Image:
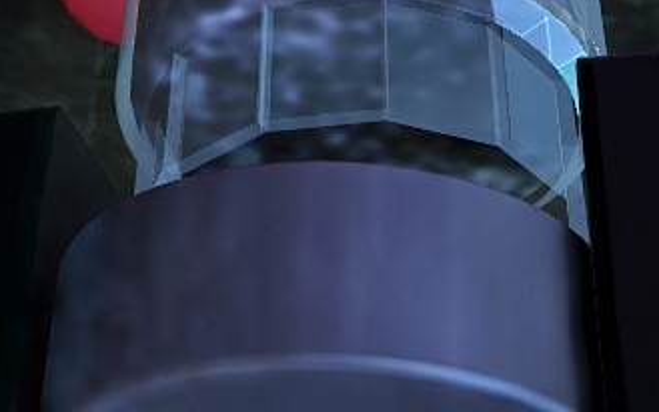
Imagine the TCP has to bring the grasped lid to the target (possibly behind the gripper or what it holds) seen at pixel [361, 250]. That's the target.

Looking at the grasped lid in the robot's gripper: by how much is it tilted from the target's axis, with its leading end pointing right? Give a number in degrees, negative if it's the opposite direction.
1
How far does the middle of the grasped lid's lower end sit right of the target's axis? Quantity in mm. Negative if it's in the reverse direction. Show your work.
Leading end at [332, 300], target at [361, 250]
Gap along the axis ≈ 4.8 mm
Pushed straight on, it lands at [333, 247]
Its miss has a component of 28.7 px left
Scale that way ≈ 12.49 px/mm
Offset = 28.7 / 12.49 = 2.3 mm
So: -2.3
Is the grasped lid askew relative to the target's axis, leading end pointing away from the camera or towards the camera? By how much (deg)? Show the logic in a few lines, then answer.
If it were straight, the grasped lid would be seen about 59° from end-on
It's seen about 64° from end-on
Its rear end leans 64 - 59 = 5° away from the camera, so its leading end points towards the camera
So: 5 deg towards
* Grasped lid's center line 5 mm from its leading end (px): [331, 360]
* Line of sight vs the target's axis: 57 deg
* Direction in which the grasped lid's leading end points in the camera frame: [0.04, -0.78, 0.62]
